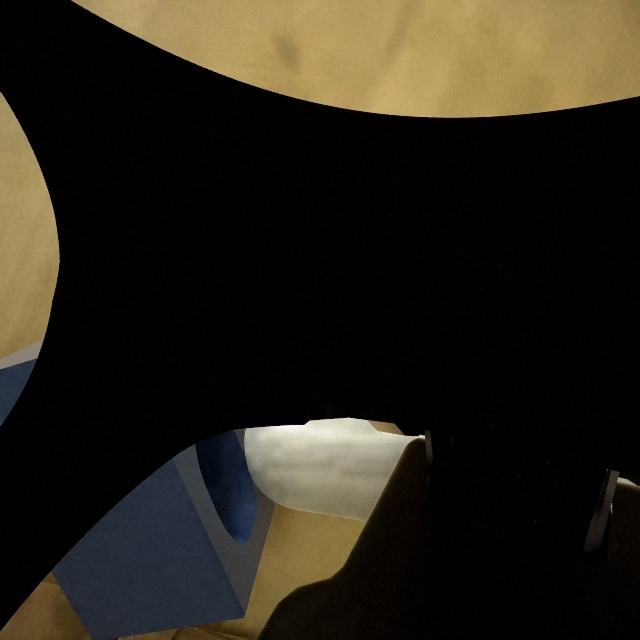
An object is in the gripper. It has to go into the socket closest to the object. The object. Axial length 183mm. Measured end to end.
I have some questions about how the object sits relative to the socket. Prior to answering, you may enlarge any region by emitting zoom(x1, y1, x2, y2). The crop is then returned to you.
zoom(60, 260, 380, 580)
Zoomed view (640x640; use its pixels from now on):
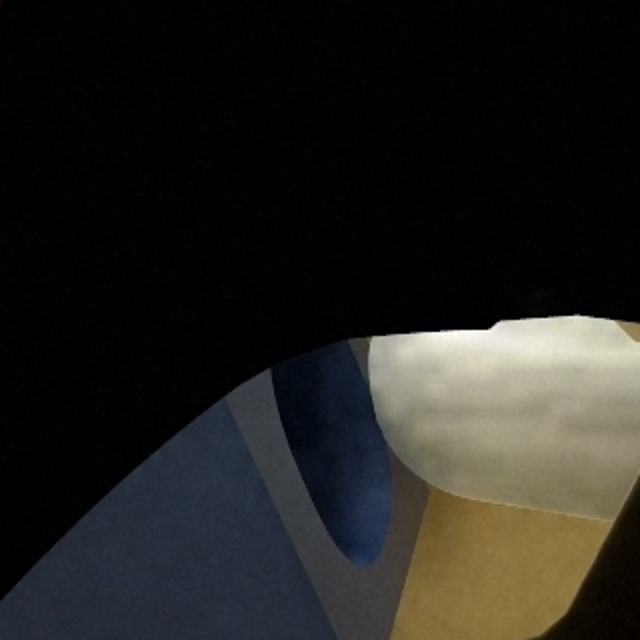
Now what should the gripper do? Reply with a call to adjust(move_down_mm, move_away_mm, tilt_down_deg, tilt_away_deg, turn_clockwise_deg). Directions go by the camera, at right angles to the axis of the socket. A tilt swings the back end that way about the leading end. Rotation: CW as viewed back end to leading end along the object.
adjust(5.5, -3.4, -18, 1, 0)
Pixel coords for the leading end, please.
[375, 368]
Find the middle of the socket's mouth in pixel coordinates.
[337, 425]
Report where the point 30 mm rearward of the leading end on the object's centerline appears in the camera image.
[615, 396]
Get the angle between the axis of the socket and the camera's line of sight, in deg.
64°
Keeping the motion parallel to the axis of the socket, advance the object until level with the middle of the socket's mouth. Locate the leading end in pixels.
[342, 376]
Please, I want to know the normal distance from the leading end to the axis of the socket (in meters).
0.0065 m
